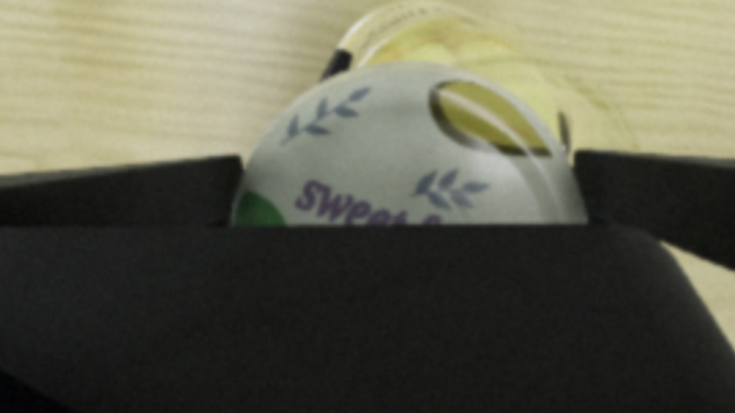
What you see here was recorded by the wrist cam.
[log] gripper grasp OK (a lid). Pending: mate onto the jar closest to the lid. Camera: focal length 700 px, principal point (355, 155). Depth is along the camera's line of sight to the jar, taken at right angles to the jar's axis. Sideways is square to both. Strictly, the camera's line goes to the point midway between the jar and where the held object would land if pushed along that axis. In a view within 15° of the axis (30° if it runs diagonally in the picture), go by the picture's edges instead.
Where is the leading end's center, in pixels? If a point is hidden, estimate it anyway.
(406, 230)
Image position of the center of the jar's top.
(514, 211)
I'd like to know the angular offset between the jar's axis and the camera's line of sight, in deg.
28 degrees
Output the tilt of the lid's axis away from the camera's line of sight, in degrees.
22 degrees
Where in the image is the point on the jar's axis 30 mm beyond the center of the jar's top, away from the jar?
(575, 287)
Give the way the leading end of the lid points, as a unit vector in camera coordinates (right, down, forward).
[0.09, -0.28, 0.96]
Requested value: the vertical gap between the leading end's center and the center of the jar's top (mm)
8.2 mm
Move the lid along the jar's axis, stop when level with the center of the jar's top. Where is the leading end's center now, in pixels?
(399, 212)
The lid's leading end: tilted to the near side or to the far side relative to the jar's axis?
Far side
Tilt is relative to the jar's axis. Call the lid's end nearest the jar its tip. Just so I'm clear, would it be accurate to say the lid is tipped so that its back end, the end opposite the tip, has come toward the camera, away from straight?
Yes
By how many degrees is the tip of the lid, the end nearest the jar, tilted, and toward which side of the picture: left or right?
8° to the right
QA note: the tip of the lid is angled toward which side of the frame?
Right
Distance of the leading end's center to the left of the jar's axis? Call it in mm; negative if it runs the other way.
18.6
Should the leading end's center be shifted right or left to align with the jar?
Right
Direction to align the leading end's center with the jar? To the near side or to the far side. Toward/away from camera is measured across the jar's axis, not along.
Far side
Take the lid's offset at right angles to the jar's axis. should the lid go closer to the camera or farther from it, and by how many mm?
farther from the camera, 11.6 mm
